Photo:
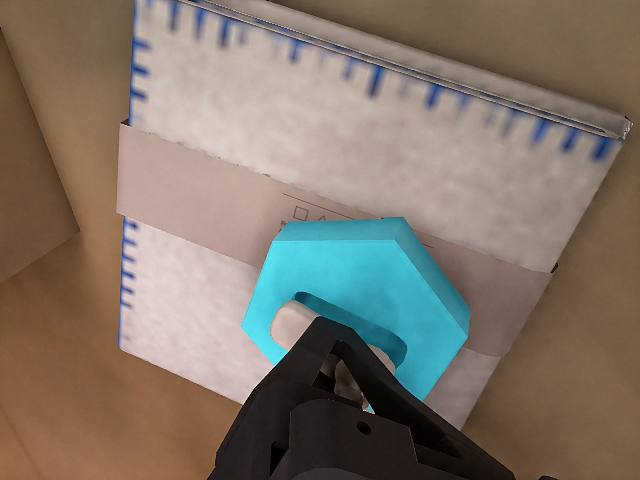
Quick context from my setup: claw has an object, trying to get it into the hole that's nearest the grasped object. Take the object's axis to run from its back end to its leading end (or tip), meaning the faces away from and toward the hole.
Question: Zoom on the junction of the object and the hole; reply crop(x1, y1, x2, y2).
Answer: crop(240, 170, 500, 430)
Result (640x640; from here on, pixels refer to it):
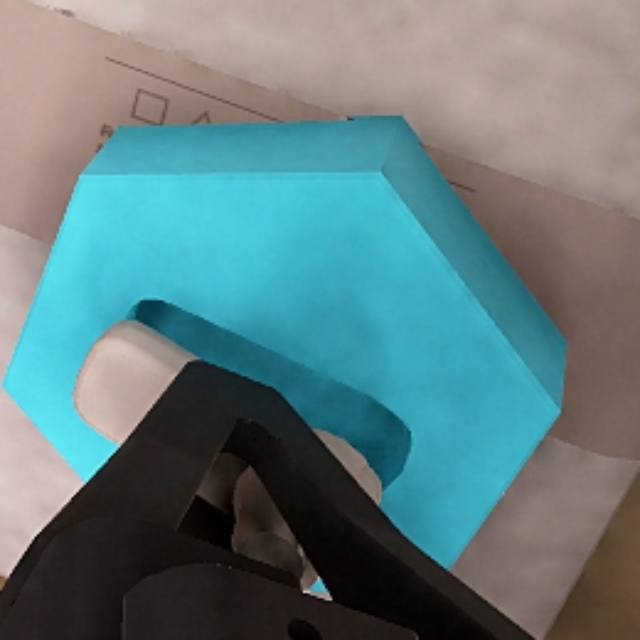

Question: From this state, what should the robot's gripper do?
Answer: Tilt the object's back end 8° to the right and 3° further from the camera, pivoting on its leading end. Move the object 1.6 mm to the right. Then slide it straight in.

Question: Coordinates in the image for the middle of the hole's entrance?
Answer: (260,400)

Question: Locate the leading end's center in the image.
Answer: (235,429)

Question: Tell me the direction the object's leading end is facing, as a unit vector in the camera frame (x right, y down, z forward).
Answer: [0.39, -0.35, 0.85]

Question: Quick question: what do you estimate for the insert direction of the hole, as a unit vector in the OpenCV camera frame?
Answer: [0.29, -0.45, 0.85]

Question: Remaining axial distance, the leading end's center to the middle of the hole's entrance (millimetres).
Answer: 8.6 mm

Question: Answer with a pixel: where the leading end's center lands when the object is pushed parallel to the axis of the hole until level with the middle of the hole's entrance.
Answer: (250,394)

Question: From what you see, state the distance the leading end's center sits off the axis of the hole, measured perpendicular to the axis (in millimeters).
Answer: 1.7 mm
